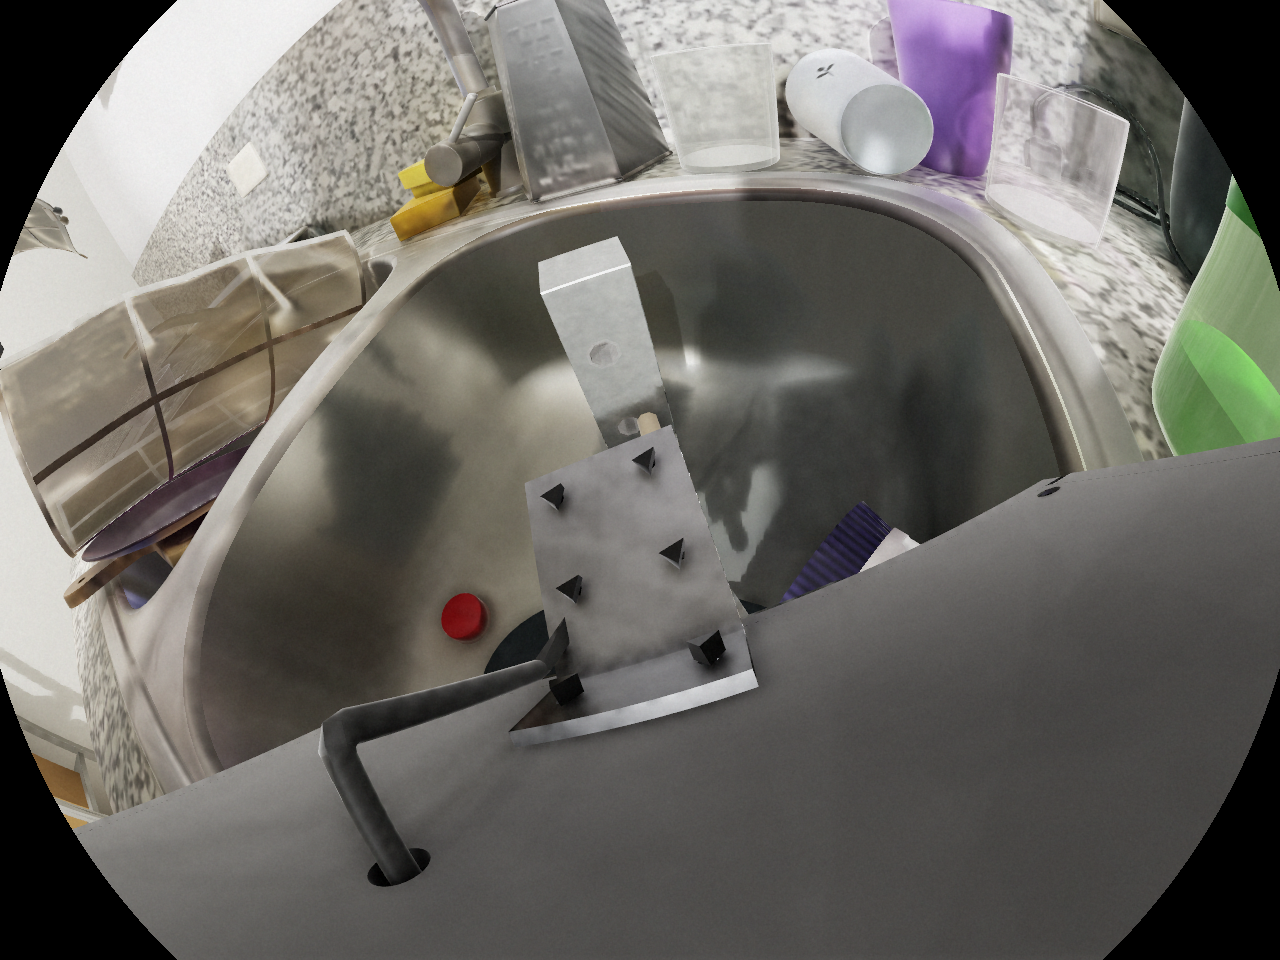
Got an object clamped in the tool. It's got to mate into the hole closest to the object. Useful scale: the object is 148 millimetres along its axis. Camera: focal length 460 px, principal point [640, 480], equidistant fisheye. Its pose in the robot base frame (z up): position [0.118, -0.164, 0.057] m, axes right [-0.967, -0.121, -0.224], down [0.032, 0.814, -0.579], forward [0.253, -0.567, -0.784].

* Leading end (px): [647, 420]
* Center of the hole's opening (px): [630, 426]
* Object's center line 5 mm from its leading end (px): [649, 427]
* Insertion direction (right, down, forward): [-0.20, -0.76, 0.62]

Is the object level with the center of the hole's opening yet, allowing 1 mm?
No
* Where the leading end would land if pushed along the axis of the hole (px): [643, 408]
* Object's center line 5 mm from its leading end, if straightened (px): [649, 427]

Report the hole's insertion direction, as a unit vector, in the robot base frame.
[0.33, -0.94, 0.00]

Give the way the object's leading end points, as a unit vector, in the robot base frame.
[0.33, -0.94, -0.01]

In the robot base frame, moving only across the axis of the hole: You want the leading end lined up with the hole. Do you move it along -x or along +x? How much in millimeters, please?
+x, 9.0 mm

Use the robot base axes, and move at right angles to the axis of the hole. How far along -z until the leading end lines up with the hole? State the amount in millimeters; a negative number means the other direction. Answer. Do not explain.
9.1

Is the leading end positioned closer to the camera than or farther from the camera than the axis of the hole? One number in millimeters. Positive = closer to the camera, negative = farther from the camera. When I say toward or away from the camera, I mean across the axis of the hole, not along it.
9.4

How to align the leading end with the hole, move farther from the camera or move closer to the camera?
Farther

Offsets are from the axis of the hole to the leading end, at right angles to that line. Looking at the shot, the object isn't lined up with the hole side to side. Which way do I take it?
Left

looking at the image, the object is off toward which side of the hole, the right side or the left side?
the right side
